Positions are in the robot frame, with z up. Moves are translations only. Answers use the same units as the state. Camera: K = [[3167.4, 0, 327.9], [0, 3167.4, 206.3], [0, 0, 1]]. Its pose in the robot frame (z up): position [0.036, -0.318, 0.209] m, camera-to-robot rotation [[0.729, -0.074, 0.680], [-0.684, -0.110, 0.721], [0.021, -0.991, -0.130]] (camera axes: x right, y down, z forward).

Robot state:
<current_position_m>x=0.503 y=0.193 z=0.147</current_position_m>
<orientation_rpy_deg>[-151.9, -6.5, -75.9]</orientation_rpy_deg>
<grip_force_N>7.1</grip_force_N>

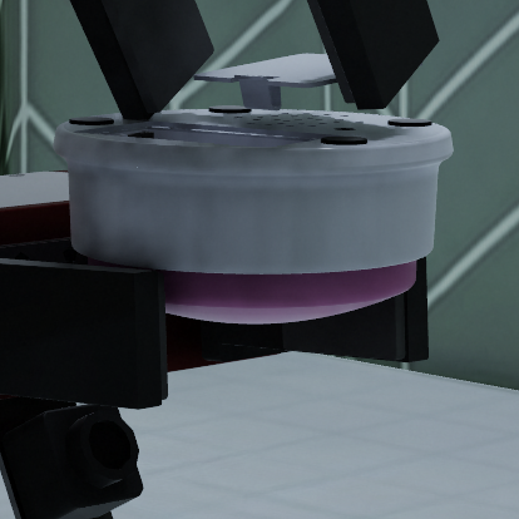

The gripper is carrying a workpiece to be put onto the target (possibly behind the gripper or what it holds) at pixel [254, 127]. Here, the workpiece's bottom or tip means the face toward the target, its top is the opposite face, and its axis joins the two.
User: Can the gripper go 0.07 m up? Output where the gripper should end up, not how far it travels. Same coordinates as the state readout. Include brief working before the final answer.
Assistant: Now at x=0.503 y=0.193 z=0.147
Move by x=0.000 y=0.000 z=0.070
x: 0.503 + 0.000 = 0.503
y: 0.193 + 0.000 = 0.193
z: 0.147 + 0.070 = 0.217
Final answer: x=0.503 y=0.193 z=0.217
